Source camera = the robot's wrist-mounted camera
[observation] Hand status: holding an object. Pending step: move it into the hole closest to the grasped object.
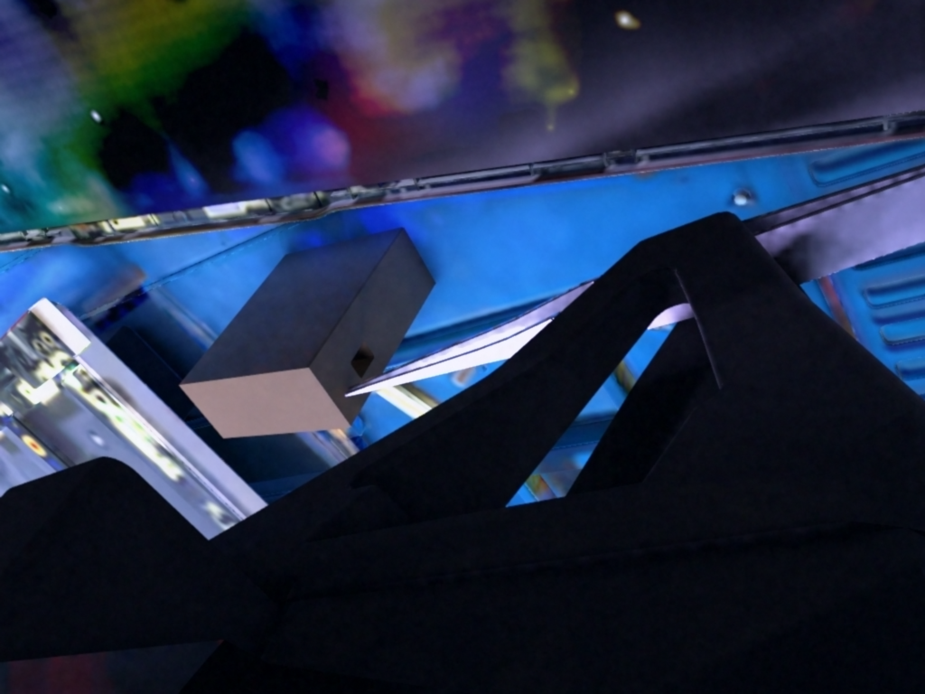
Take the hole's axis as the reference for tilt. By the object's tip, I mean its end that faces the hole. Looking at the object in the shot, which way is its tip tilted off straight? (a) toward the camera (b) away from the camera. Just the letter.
b

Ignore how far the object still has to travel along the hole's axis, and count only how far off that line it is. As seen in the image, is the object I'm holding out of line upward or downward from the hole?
downward

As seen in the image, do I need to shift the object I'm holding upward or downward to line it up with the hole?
upward

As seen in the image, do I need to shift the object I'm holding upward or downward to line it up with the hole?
upward

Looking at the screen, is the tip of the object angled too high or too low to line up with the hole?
Too low

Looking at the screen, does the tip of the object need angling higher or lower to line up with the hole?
Higher

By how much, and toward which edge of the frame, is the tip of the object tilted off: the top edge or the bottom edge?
9° toward the bottom edge

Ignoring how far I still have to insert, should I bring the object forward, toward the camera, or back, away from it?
I should bring it back.

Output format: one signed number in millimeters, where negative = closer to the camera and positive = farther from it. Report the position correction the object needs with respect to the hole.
5.8

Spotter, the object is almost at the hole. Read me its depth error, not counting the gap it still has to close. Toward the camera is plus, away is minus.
+5.8 mm
